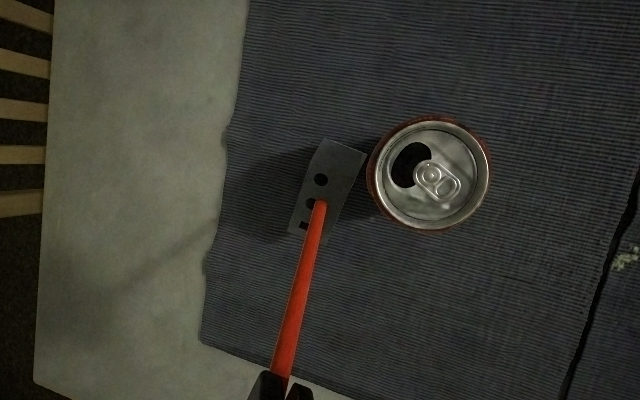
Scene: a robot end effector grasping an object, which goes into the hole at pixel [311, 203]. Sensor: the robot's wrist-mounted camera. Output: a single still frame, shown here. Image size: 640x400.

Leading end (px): [321, 203]
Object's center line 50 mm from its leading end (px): [307, 258]
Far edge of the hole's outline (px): [309, 209]
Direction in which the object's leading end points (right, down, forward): [0.14, -0.57, 0.81]
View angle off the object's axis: 37 degrees
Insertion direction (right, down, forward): [0.22, -0.53, 0.82]
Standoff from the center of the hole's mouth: 16 mm
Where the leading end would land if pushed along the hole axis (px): [326, 191]
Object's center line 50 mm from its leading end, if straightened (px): [299, 254]
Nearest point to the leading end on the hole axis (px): [306, 216]
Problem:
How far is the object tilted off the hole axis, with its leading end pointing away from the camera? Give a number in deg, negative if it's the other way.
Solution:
-1
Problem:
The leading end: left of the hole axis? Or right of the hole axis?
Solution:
Right
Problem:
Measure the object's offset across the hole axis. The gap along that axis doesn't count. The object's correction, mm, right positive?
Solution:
-6 mm
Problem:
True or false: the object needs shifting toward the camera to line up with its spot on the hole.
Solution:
False
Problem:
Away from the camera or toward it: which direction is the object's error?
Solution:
Toward the camera.
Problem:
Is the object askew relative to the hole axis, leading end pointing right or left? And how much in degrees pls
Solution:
Left, 5 degrees
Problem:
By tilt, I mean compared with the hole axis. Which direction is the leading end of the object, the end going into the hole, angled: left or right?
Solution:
left
